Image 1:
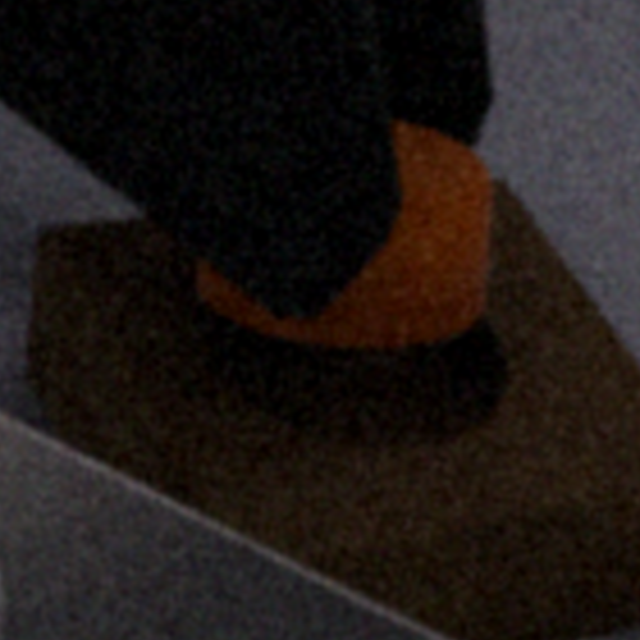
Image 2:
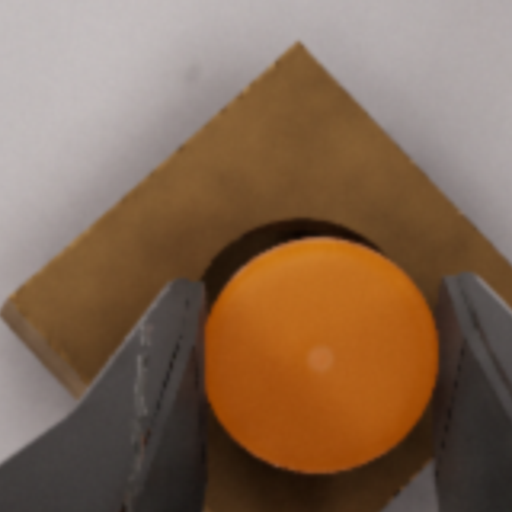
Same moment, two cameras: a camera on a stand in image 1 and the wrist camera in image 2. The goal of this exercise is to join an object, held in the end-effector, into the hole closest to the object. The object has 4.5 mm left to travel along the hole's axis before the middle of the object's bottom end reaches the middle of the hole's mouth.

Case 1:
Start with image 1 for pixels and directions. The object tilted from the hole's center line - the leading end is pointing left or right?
right
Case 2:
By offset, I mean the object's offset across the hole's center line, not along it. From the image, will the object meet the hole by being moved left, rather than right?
No
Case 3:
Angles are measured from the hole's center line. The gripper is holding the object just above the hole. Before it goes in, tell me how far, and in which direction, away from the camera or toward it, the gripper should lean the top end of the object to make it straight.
15 degrees, toward the camera
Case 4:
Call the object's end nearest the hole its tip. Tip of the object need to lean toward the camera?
No
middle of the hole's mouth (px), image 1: x=356, y=348
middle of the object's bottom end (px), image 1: x=341, y=294
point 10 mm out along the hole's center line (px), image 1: x=377, y=241
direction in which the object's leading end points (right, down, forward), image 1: [-0.15, 0.88, 0.46]
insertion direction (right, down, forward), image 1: [-0.28, 0.70, 0.65]
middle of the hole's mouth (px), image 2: x=304, y=335
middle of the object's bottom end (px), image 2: x=318, y=349
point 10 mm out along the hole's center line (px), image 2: x=331, y=323
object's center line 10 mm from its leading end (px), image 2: x=320, y=357
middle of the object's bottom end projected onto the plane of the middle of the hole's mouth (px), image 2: x=306, y=353
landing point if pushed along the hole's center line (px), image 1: x=333, y=341
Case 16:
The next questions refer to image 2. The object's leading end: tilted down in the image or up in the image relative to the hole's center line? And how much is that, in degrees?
4° up
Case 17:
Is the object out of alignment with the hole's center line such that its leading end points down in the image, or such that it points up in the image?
up
